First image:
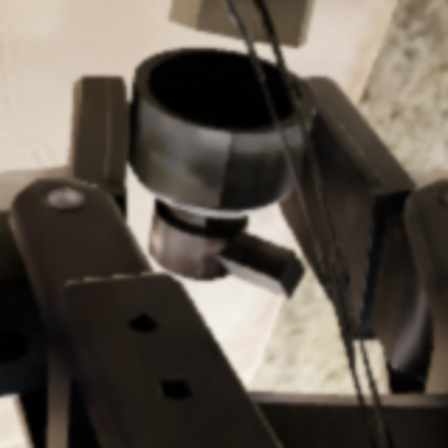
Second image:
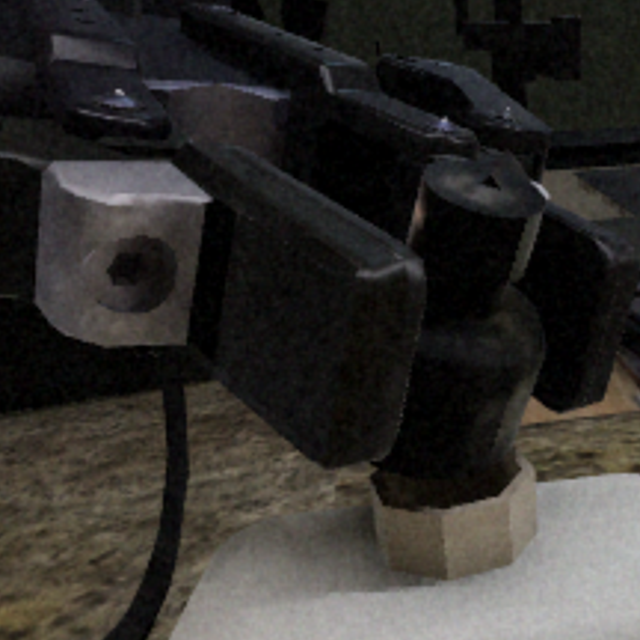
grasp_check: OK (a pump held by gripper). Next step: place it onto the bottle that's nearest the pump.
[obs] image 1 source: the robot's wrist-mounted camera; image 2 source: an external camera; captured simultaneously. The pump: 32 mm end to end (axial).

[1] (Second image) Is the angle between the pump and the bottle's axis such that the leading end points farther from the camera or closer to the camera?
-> Farther
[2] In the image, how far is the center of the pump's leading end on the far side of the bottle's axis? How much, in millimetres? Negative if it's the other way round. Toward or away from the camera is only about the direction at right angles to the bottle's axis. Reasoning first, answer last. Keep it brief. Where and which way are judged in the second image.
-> The second image: leading end at [422, 414], bottle at [451, 472]
The first image: leading end at [224, 84], bottle at [236, 32]
Let g be the gap along the axis, d the offset away from the second image's camera, and s the offset to the right in the second image
s ≈ -2.9 mm
In the second image it looks 7.3 mm out along the axis: 0.88 g + 0.47 d + 0.01 s = 7.3
In the first image it looks -0.2 mm across the axis (right is positive): 0.74 d + 0.67 s = -0.2
Solving: g = 7.1 mm, d = 2.4 mm
Final answer: +2.4
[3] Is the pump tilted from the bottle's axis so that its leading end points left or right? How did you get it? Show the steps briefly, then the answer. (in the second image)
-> Leading end at [422, 414]
30 mm back along its center line: [486, 190]
If it were straight, that would be at [396, 162]
The difference has a component of 85.0 px right
At about 9.46 px/mm, that's 85.0 / 9.46 = 9.0 mm
Its rear end leans asin(9.0 / 30) = 17° that way, so its leading end points left
Final answer: Left
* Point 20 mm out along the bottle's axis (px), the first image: [208, 168]
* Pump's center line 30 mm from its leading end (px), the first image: [194, 250]
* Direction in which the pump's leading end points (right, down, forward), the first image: [0.07, -0.85, -0.53]
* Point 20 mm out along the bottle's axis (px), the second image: [437, 315]
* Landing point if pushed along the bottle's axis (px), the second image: [427, 466]
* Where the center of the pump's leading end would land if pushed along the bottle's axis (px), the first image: [234, 34]
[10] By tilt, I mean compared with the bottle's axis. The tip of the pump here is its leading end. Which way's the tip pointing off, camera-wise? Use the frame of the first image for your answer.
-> Toward the camera.
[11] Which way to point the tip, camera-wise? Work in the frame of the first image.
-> Away from the camera.
